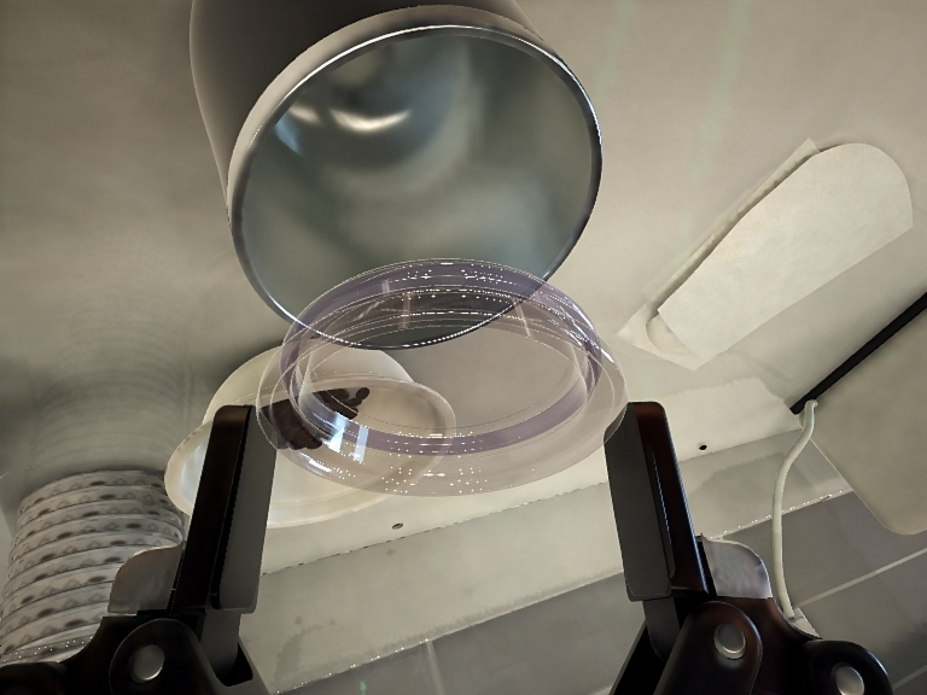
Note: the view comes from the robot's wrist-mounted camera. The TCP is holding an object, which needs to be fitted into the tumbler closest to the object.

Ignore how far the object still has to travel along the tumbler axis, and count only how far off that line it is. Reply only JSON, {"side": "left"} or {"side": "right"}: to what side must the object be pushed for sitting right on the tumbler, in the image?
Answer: {"side": "right"}
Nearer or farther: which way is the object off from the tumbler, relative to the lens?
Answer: Farther
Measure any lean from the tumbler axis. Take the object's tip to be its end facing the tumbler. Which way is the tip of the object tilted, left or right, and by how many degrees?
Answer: Right, 16 degrees
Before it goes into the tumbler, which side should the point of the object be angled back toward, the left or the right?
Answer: It should be angled back toward the left.
